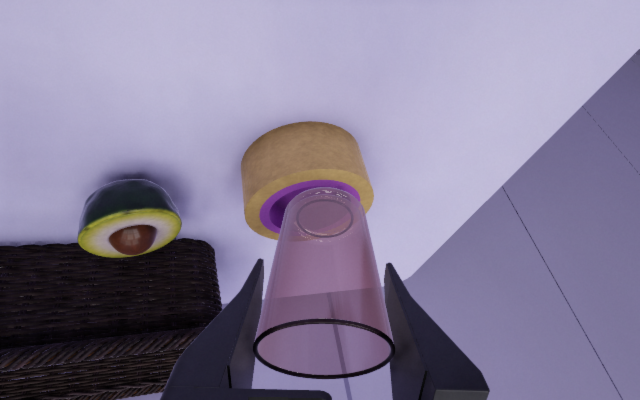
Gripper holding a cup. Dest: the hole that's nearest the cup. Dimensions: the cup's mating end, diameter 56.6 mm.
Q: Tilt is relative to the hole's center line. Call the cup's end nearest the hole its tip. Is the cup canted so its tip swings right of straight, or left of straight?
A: Right
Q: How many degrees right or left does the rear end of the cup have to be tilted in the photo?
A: 10° right.
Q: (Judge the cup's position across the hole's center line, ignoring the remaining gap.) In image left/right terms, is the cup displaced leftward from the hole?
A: No
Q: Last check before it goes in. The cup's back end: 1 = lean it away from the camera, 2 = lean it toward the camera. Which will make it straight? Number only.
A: 1
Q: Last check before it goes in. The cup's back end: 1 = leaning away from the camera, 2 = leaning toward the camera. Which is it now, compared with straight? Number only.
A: 2
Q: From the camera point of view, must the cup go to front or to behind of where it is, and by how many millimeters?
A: To behind, 6 mm
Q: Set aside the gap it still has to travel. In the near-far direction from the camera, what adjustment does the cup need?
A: Move it farther from the camera.
